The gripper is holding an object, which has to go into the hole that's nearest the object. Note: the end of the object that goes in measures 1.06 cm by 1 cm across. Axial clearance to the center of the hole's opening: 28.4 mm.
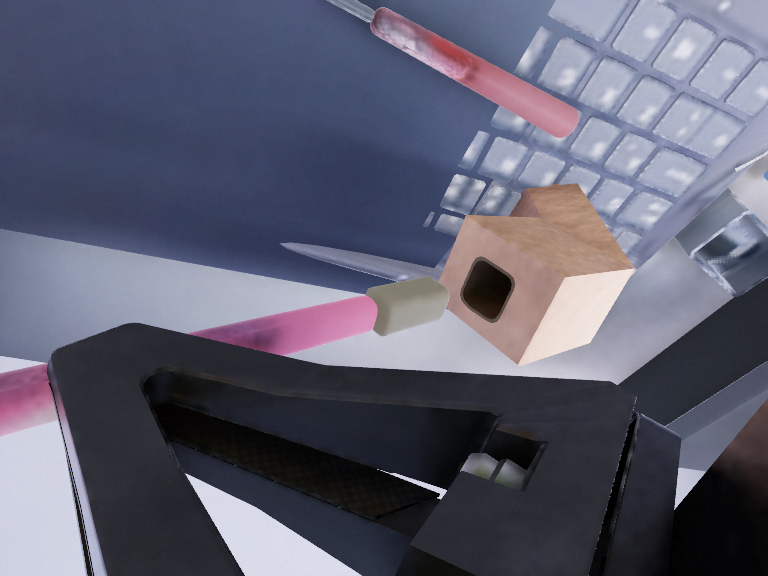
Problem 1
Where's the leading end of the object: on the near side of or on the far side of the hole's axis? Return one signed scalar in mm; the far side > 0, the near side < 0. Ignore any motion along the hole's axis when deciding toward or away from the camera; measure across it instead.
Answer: -3
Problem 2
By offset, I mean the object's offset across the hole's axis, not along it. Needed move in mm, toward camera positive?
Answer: -3 mm
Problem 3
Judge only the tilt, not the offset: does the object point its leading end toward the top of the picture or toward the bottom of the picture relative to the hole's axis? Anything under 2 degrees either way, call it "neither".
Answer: up
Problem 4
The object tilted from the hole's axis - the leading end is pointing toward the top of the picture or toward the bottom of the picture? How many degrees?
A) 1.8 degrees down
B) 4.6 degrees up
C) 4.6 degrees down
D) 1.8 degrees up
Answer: B
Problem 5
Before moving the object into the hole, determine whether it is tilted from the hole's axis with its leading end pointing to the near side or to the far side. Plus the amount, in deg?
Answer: 0.1 degrees to the near side
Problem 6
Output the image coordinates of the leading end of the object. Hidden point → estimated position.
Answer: (434, 297)
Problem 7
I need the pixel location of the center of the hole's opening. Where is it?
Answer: (485, 290)
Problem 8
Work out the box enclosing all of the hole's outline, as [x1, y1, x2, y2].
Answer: [459, 256, 514, 324]
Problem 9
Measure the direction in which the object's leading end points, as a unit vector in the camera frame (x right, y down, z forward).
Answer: [0.72, -0.16, 0.68]
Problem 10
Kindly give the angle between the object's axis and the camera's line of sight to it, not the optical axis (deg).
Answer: 42.0
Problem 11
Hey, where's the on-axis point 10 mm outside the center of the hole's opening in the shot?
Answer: (466, 292)
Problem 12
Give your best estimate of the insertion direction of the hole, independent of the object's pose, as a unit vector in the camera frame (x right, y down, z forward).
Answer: [0.73, -0.08, 0.68]
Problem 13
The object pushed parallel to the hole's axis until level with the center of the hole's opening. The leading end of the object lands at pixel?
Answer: (494, 289)
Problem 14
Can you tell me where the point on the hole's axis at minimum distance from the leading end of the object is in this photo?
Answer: (425, 298)
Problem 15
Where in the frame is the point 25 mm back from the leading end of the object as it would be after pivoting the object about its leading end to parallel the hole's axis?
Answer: (365, 306)
